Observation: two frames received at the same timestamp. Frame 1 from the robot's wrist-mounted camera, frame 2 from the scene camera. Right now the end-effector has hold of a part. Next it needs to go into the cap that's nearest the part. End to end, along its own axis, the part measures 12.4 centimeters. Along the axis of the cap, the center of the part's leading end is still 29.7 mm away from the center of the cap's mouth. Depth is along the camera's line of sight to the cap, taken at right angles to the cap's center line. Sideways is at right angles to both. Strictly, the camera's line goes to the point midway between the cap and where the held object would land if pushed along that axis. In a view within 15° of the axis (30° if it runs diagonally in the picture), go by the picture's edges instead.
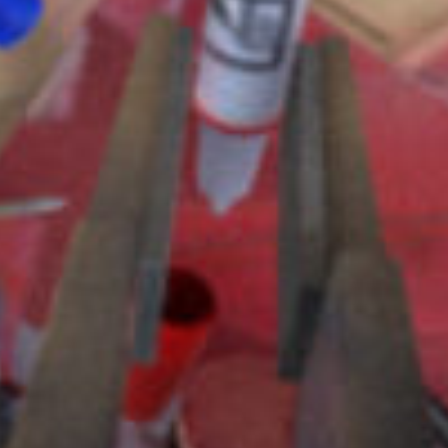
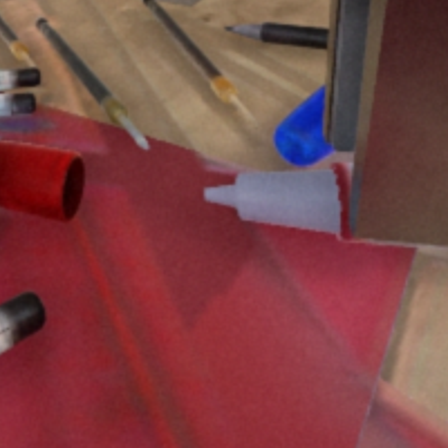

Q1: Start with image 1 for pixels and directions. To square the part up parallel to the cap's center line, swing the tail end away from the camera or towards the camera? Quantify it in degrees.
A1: 4.2 deg away
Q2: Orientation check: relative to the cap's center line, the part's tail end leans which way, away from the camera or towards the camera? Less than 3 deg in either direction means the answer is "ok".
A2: towards
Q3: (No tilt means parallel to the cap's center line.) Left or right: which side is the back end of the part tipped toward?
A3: Left
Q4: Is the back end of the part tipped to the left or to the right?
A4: left
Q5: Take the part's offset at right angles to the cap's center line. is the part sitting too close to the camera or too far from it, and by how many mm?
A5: too close to the camera, 5 mm
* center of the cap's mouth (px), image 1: (179, 297)
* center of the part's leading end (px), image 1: (218, 210)
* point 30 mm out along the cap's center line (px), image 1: (223, 189)
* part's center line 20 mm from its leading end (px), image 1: (235, 126)
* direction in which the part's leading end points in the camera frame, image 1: [-0.13, 0.75, 0.65]
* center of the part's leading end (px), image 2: (205, 194)
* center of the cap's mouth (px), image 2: (73, 187)
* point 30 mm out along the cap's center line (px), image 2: (206, 215)
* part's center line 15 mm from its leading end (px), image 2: (283, 198)
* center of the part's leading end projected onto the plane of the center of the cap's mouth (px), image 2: (72, 168)
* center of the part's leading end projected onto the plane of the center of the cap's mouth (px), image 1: (174, 317)
